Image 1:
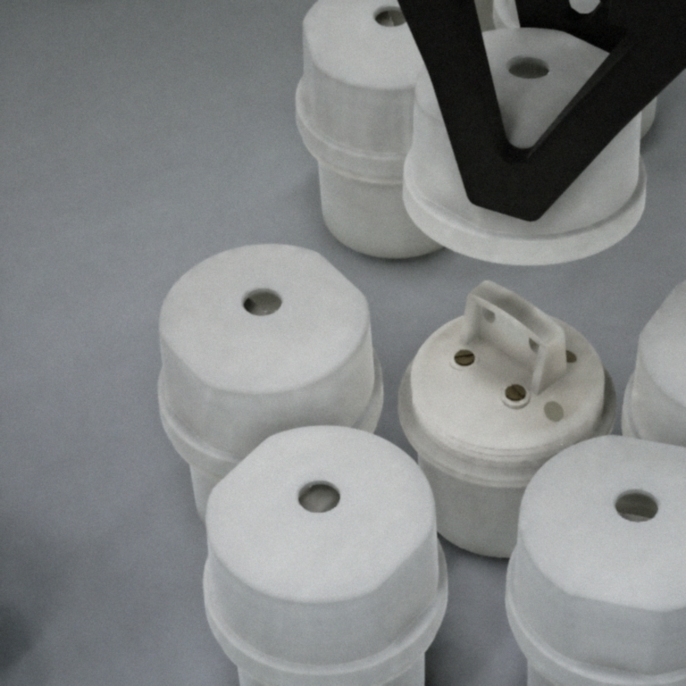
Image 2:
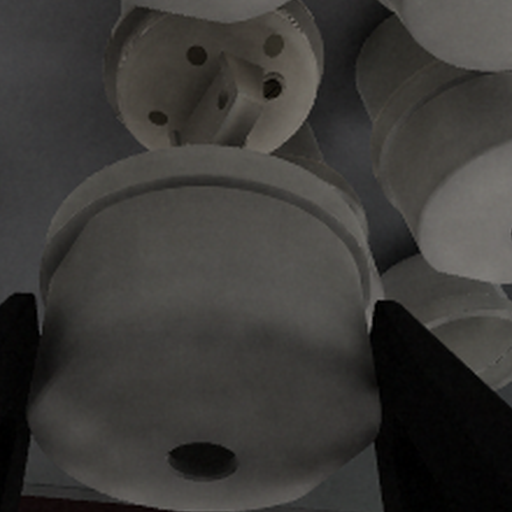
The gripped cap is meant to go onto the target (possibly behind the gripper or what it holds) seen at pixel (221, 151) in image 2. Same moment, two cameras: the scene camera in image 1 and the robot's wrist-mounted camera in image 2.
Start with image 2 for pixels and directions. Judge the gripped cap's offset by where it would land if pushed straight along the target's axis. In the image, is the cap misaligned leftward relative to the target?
Yes
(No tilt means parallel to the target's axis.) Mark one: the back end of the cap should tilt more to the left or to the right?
right
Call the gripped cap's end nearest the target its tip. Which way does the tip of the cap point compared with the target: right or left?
Right
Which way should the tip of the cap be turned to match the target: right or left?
Left
